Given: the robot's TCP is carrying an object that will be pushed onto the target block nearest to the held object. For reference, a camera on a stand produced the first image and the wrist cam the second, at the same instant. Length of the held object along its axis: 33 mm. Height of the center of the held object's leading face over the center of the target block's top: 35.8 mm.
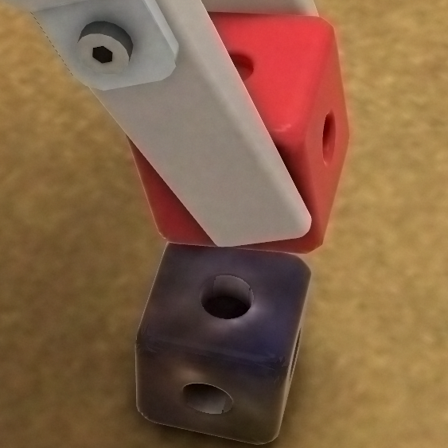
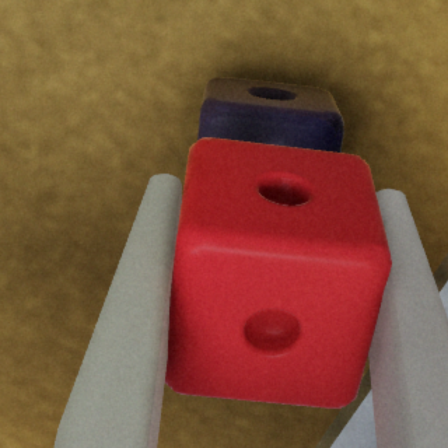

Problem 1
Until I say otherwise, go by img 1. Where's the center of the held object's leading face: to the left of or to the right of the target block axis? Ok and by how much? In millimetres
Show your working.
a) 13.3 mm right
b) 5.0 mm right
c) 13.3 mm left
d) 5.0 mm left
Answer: Leading end at (258, 191), target block at (226, 295)
Gap along the axis ≈ 35.8 mm
Pushed straight on, it lands at (248, 297)
Its miss has a component of 22.5 px to the right
Scale that way ≈ 4.48 px/mm
Offset = 22.5 / 4.48 = 5.0 mm
So: b
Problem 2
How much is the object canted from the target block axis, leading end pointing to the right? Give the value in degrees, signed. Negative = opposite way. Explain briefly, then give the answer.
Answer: Leading end at (258, 191)
10 mm back along its center line: (250, 156)
If it were straight, that would be at (261, 157)
The difference has a component of 11.1 px to the left
At about 5.12 px/mm, that's 11.1 / 5.12 = 2.2 mm
Its tail end leans asin(2.2 / 10) = 13° that way, so its leading end points to the right
So: 13
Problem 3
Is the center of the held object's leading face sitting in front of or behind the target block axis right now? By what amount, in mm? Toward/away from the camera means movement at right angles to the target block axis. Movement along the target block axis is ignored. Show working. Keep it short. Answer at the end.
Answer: Img 1: leading end at (258, 191), target block at (226, 295)
Img 2: leading end at (269, 215), target block at (265, 180)
Let g be the gap along the axis, d the offset away from img 1's camera, and s the offset to the right in img 1
s ≈ 5.0 mm
In img 1 it looks 21.3 mm out along the axis: 0.6 g + 0.8 d - 0.01 s = 21.3
In img 2 it looks 0.2 mm across the axis (right is positive): -1.0 d + 0.02 s = 0.2
Solving: g = 35.7 mm, d = -0.1 mm
So: In front, 0.1 mm
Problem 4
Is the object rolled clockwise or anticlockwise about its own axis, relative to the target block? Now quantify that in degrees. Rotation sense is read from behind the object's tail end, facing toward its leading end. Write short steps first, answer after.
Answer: Across its leading end, its midline runs from (181, 186) to (336, 197)
Matched to the target block, that would run from (181, 187) to (337, 195)
So it's rolled about 1° clockwise
So: Clockwise, 1°
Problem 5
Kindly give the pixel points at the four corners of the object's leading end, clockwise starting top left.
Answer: (201, 129), (352, 138), (320, 260), (160, 246)
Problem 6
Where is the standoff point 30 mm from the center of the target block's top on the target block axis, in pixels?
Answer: (232, 207)
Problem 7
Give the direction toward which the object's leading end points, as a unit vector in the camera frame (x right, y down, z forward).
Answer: [0.13, 0.59, 0.80]
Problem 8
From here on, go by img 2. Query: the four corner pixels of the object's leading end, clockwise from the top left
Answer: (193, 131), (368, 152), (336, 290), (177, 273)
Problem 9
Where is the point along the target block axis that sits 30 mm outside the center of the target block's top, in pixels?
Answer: (268, 228)
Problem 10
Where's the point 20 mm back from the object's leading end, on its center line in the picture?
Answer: (270, 280)
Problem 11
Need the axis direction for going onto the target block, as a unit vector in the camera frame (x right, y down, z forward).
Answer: [-0.02, -0.28, 0.96]
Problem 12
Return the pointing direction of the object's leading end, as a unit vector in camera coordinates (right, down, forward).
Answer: [-0.01, -0.48, 0.88]
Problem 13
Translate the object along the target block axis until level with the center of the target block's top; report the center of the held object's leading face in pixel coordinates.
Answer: (265, 159)
